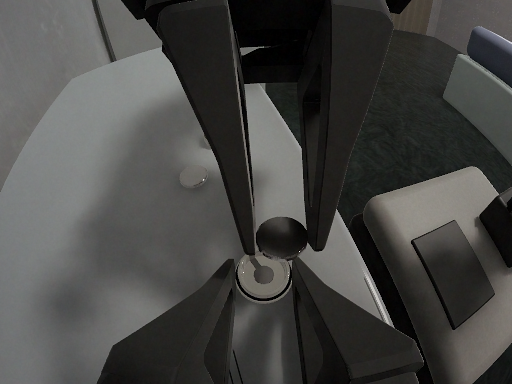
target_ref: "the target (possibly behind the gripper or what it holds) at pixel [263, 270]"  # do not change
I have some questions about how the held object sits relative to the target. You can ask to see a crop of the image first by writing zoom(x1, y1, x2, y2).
zoom(220, 190, 350, 320)
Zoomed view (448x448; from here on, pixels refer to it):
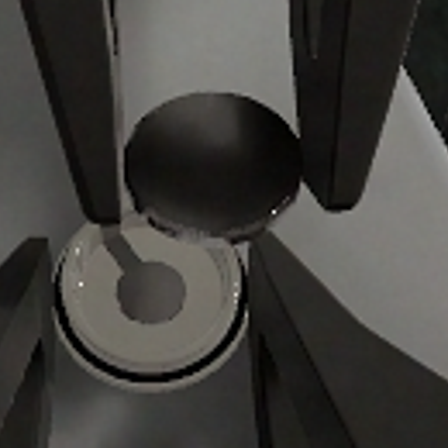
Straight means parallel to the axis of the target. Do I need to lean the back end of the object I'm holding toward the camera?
Yes.
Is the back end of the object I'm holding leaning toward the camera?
No.
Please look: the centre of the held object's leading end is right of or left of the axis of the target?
Right
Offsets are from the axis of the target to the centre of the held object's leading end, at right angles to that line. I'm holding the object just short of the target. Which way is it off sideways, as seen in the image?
Right.
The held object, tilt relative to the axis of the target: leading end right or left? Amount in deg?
Right, 0.6 degrees
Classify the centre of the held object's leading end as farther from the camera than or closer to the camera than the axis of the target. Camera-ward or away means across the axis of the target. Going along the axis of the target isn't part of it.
Farther
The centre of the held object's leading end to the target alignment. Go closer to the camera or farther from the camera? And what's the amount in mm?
Closer, 2.5 mm
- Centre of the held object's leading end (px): [212, 173]
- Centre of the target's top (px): [150, 277]
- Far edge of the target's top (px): [153, 196]
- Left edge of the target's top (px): [59, 274]
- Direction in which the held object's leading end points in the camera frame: [0.05, 0.72, 0.69]
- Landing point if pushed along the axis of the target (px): [204, 261]
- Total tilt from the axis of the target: 7.6 degrees
